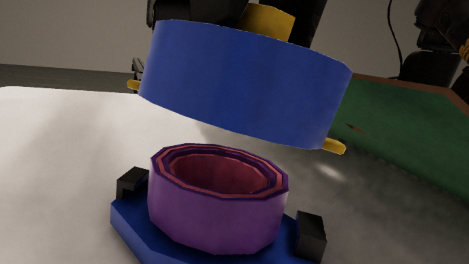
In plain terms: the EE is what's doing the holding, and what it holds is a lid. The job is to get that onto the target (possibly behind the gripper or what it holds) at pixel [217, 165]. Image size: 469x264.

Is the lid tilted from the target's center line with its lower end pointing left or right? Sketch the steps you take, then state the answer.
Lower end at (223, 116)
30 mm back along its center line: (249, 40)
If it were straight, that would be at (236, 37)
The difference has a component of 13.0 px right
At about 2.78 px/mm, that's 13.0 / 2.78 = 4.7 mm
Its top leans asin(4.7 / 30) = 9° that way, so its lower end points left
Answer: Left
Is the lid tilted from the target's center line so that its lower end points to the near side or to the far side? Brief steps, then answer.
If it were straight, the lid would be seen about 77° from end-on
It's seen about 84° from end-on
Its top leans 84 - 77 = 7° to the far side, so its lower end points to the near side
Answer: Near side
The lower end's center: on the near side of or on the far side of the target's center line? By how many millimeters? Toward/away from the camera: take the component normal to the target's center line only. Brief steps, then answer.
Lower end at (223, 116), target at (217, 165)
Gap along the axis ≈ 26.2 mm
Pushed straight on, it lands at (214, 176)
Its miss has a component of 10.6 px to the near side
Scale that way ≈ 0.89 px/mm
Offset = 10.6 / 0.89 = 11.9 mm
Answer: Near side, 11.9 mm
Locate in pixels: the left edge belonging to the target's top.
(152, 154)
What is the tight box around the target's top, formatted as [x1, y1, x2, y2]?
[150, 142, 289, 201]
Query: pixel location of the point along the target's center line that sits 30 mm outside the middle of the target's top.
(228, 102)
